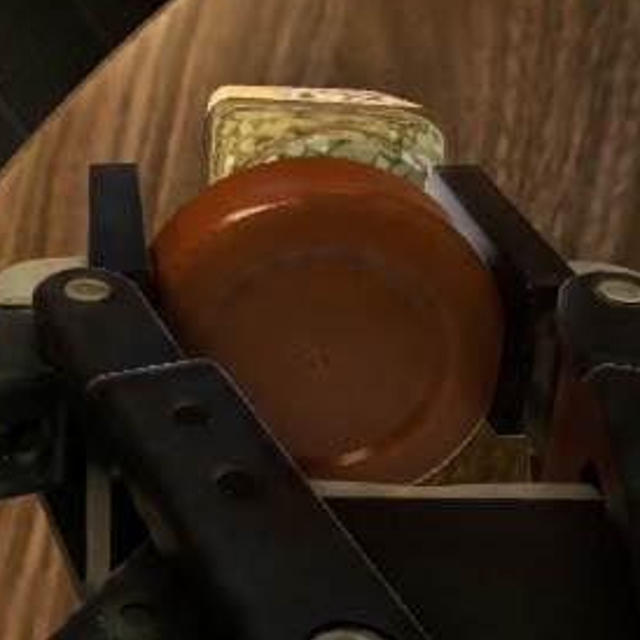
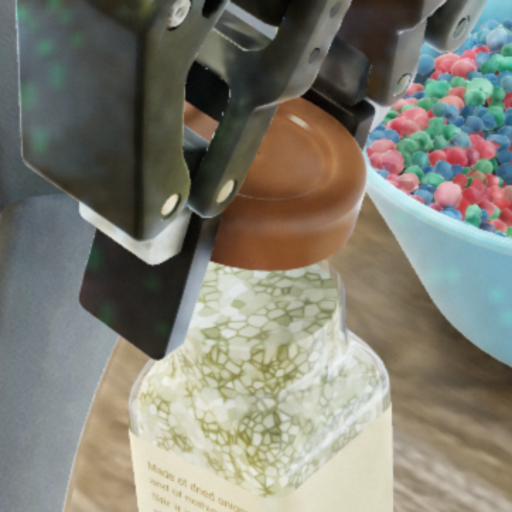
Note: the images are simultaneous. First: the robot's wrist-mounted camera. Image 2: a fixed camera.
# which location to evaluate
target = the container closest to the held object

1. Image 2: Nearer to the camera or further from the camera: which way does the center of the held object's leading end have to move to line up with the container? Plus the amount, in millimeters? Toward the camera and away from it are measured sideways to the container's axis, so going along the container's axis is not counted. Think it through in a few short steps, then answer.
Leading end at (241, 196), container at (253, 293)
Gap along the axis ≈ 28.6 mm
Pushed straight on, it lands at (250, 317)
Its miss has a component of 23.4 px nearer to the camera
Scale that way ≈ 2.97 px/mm
Offset = 23.4 / 2.97 = 7.9 mm
Answer: 7.9 mm further
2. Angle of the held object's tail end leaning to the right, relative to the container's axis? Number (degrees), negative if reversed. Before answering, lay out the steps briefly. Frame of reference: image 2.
Leading end at (241, 196)
10 mm back along its center line: (252, 154)
If it were straight, that would be at (238, 152)
The difference has a component of 13.3 px to the right
At about 5.33 px/mm, that's 13.3 / 5.33 = 2.5 mm
Its tail end leans asin(2.5 / 10) = 14° that way, so its leading end points to the left
Answer: 14
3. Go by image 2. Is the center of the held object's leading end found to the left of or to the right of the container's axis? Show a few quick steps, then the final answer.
Leading end at (241, 196), container at (253, 293)
Gap along the axis ≈ 28.6 mm
Pushed straight on, it lands at (250, 317)
Its miss has a component of 4.9 px to the left
Scale that way ≈ 5.03 px/mm
Offset = 4.9 / 5.03 = 1.0 mm
Answer: Left
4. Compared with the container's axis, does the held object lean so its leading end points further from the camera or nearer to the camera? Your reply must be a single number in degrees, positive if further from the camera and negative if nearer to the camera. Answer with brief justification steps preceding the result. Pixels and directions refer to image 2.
Leading end at (241, 196)
10 mm back along its center line: (252, 154)
If it were straight, that would be at (238, 152)
The difference has a component of 2.1 px nearer to the camera
At about 2.86 px/mm, that's 2.1 / 2.86 = 0.7 mm
Its tail end leans asin(0.7 / 10) = 4° that way, so its leading end points further from the camera
Answer: 4
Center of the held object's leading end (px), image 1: (303, 317)
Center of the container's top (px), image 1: (335, 249)
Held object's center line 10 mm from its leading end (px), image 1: (316, 355)
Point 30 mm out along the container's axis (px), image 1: (359, 289)
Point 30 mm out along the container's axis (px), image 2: (244, 167)
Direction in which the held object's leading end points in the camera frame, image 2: [-0.19, 0.76, 0.62]
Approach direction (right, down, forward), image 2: [0.06, 0.81, 0.58]
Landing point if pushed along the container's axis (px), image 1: (289, 274)
